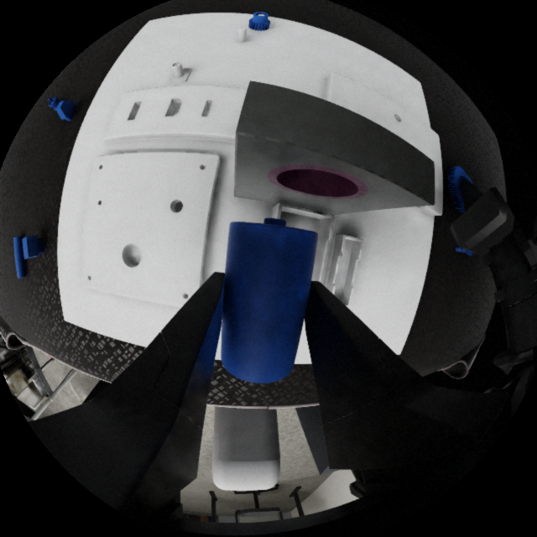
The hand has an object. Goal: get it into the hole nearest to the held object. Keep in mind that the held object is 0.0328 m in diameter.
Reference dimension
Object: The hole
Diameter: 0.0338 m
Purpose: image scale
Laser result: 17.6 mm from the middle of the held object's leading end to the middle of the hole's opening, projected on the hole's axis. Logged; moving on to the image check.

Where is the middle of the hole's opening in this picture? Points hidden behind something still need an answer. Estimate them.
(317, 185)
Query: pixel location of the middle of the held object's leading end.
(275, 219)
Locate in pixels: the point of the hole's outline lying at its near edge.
(323, 171)
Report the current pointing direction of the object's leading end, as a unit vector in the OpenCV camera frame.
[0.12, -0.98, -0.18]
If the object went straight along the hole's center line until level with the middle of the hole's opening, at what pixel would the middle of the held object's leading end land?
(282, 174)
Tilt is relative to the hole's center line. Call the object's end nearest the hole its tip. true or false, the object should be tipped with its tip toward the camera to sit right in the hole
false
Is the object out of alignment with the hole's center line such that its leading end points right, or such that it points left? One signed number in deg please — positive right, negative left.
-1
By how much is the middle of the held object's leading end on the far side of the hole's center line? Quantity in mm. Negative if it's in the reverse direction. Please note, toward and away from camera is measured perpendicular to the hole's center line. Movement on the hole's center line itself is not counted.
-6.7
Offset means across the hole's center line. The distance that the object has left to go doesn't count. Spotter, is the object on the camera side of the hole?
Yes
